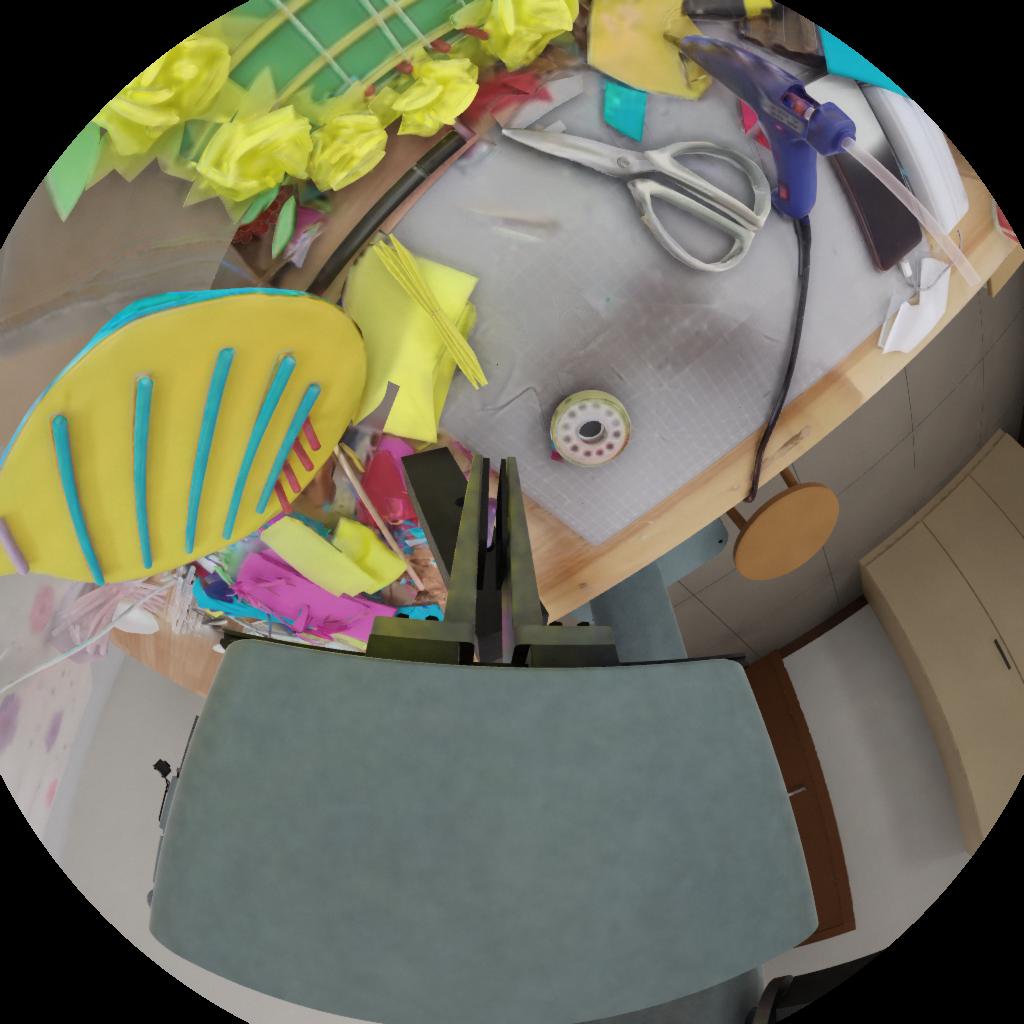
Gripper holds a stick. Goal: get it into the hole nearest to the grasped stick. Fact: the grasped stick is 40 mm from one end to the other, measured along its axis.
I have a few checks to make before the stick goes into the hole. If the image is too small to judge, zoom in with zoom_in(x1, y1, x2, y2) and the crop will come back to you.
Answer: zoom_in(420, 470, 520, 570)
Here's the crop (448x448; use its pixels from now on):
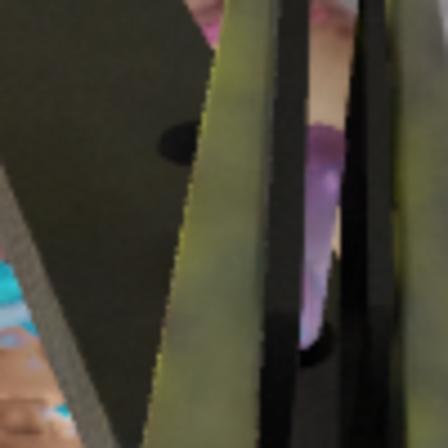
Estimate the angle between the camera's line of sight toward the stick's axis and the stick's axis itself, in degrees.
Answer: 28
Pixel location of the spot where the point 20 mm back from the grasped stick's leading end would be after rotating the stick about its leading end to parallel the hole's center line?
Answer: x=292, y=205
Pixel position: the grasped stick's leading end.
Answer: x=295, y=330
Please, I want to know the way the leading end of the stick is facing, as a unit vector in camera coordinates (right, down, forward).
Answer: [-0.11, 0.54, 0.84]
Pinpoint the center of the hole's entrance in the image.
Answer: x=299, y=341
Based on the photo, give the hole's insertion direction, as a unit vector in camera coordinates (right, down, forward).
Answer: [-0.03, 0.76, 0.65]
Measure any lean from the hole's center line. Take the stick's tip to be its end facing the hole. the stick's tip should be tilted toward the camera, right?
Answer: yes
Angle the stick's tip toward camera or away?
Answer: toward
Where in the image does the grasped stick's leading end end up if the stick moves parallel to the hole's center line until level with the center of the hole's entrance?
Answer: x=296, y=350
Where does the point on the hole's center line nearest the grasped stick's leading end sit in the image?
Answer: x=299, y=321
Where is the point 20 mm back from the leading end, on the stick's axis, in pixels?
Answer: x=305, y=246
